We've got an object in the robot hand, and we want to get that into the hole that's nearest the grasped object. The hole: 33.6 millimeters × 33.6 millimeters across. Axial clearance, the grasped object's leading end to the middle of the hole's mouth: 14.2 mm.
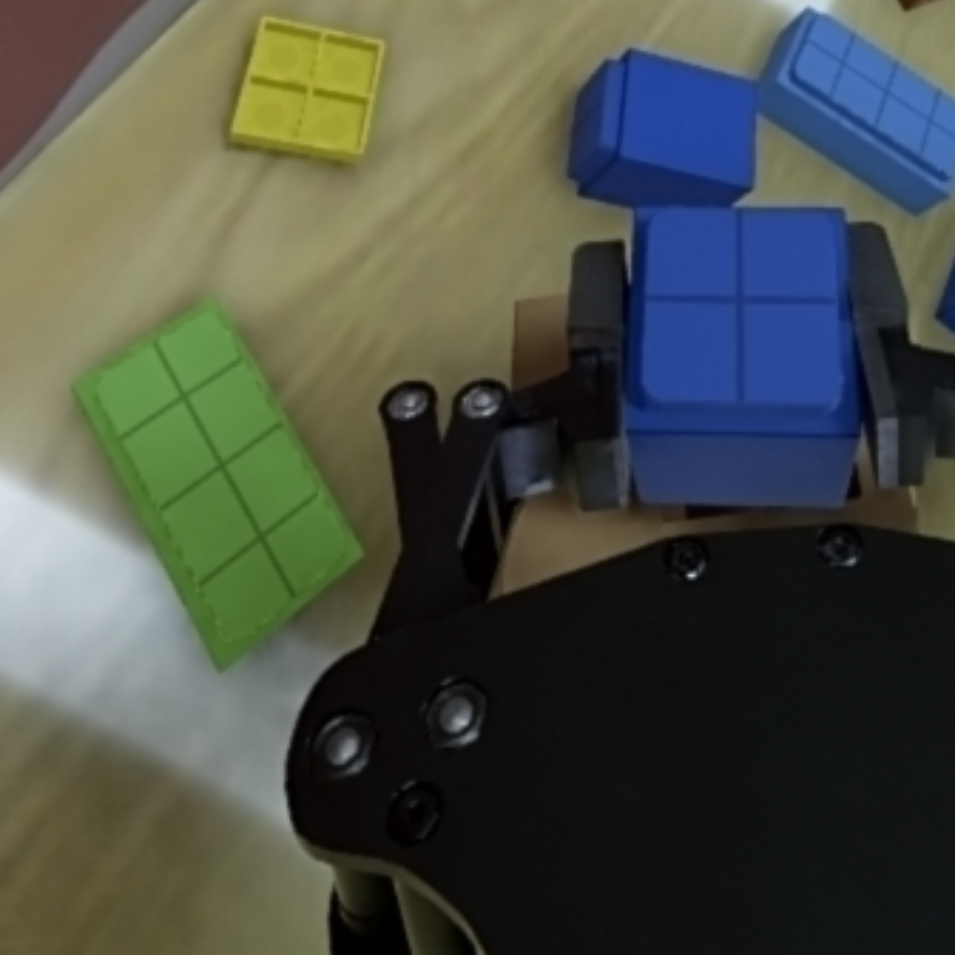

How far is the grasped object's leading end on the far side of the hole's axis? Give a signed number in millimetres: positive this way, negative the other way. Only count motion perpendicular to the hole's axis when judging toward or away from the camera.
-4.2
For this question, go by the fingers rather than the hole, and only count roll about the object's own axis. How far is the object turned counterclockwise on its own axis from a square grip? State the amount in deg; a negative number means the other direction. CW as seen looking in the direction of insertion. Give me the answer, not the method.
-5
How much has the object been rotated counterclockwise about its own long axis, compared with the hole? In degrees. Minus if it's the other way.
-6
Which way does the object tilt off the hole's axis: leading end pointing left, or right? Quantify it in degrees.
left, 6°
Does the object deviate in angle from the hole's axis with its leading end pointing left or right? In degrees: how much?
left, 6°
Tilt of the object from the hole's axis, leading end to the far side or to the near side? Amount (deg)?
far side, 9°
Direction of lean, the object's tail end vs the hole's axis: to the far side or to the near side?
near side
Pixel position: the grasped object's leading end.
[740, 397]
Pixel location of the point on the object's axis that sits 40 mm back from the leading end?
[739, 308]
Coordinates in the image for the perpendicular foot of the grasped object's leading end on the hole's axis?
[738, 371]
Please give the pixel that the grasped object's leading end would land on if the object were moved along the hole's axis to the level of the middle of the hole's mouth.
[752, 432]
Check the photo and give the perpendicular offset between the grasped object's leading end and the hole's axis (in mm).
4.3 mm
